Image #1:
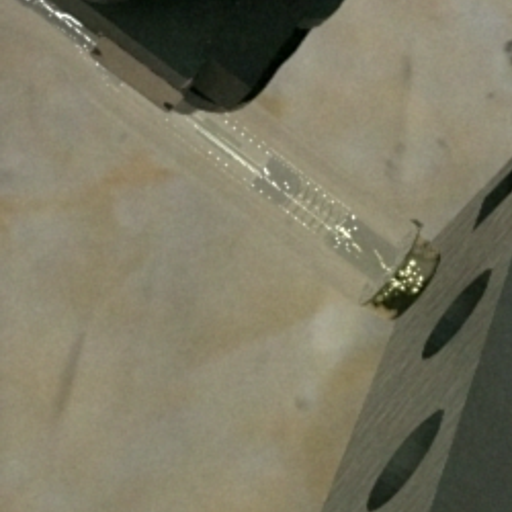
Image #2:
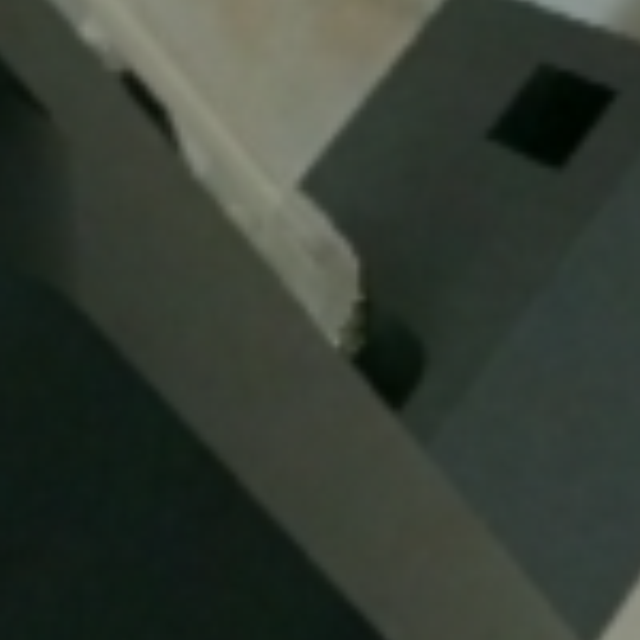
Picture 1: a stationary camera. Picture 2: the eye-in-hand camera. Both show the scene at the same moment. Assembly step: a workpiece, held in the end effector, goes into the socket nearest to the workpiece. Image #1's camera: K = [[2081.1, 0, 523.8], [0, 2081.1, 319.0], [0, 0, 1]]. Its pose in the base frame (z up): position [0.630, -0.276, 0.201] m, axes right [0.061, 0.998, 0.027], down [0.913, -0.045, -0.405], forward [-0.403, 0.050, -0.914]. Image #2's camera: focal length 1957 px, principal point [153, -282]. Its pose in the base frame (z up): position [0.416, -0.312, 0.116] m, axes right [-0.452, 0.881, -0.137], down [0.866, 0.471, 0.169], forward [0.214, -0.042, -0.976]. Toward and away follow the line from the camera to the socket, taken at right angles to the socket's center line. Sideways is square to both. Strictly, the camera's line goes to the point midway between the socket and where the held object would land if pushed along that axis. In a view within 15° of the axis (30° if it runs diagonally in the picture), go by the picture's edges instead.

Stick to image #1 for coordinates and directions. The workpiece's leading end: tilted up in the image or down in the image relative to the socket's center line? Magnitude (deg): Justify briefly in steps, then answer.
Leading end at [419, 290]
50 mm back along its center line: [135, 74]
If it were straight, that would be at [135, 74]
The difference has a component of 0.1 px up in the image
At about 7.27 px/mm, that's 0.1 / 7.27 = 0.0 mm
Its rear end leans asin(0.0 / 50) = 0° that way
So: 0 degrees
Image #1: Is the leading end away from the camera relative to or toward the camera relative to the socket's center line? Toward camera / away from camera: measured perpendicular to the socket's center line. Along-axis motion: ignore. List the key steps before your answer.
Image #1: leading end at [419, 290], socket at [457, 313]
Image #2: leading end at [324, 328], socket at [354, 373]
Let g be the gap along the axis, d the offset away from image #1's camera, and s the offset downward in image #1
s ≈ 0.7 mm
In image #1 it looks 6.3 mm out along the axis: 0.98 g + 0.21 d = 6.3
In image #2 it looks 0.5 mm across the axis (right is positive): 0.68 d - 0.73 s = 0.5
Solving: g = 6.1 mm, d = 1.5 mm
So: Away
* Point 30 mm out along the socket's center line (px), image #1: [290, 186]
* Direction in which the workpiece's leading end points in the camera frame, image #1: [0.77, 0.59, 0.25]
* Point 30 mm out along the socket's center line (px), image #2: [213, 203]
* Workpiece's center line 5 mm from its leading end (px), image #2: [301, 302]
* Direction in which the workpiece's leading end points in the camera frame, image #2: [0.50, 0.70, 0.51]
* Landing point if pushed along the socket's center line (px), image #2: [351, 361]
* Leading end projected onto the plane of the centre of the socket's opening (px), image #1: [452, 316]
